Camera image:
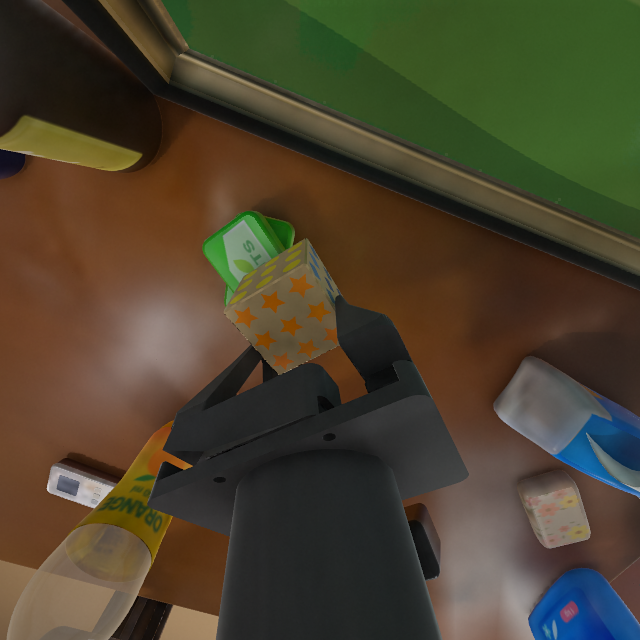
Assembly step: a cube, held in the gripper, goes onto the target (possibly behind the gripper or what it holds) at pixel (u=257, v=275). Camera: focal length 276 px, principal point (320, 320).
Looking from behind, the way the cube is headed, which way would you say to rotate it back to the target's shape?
Counterclockwise.
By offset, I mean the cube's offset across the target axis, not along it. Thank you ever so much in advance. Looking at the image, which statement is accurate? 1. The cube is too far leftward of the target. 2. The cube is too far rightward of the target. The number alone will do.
2
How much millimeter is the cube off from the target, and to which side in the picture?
30.5 mm to the right
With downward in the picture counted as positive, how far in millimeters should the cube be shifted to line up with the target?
-7.3 mm
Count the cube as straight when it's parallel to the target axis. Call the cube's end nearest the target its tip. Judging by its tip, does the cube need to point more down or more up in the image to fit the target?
down
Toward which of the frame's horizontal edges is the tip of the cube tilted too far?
Toward the top edge
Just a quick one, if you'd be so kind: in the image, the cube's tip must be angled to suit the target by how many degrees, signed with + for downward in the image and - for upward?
+9°
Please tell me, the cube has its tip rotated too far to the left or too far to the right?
Too far to the left.
